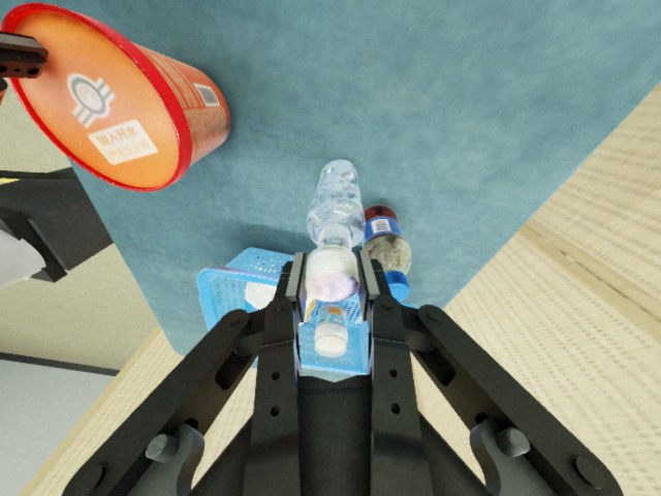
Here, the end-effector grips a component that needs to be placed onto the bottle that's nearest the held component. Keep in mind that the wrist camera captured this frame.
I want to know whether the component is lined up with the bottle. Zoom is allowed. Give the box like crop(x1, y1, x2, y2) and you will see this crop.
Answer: crop(290, 200, 420, 330)
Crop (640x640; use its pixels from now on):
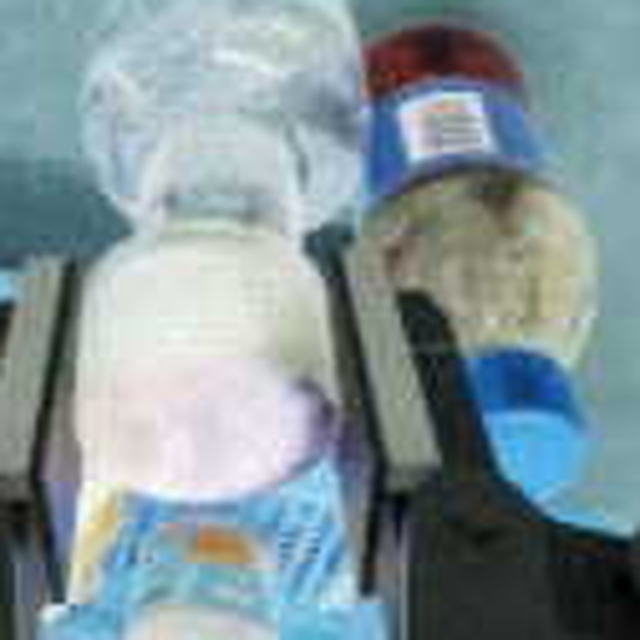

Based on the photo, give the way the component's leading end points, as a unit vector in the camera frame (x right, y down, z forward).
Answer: [-0.02, -0.70, 0.71]

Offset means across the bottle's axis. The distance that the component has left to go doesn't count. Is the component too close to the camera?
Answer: Yes.

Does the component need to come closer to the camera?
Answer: No.

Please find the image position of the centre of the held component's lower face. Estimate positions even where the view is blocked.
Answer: [204, 307]

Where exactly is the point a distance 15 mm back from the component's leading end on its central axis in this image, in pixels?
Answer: [207, 402]

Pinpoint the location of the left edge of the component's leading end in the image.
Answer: [81, 306]

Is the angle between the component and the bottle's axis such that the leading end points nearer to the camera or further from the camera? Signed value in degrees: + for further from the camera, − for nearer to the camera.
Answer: -7

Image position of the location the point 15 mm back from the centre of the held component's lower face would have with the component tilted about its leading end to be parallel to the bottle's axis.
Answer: [197, 391]

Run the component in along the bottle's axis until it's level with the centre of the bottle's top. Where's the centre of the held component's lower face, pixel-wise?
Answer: [213, 195]

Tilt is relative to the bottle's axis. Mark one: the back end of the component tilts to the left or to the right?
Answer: right

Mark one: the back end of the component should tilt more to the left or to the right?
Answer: left

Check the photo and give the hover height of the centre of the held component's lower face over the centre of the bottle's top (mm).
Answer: 26

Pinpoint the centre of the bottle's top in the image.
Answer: [217, 240]
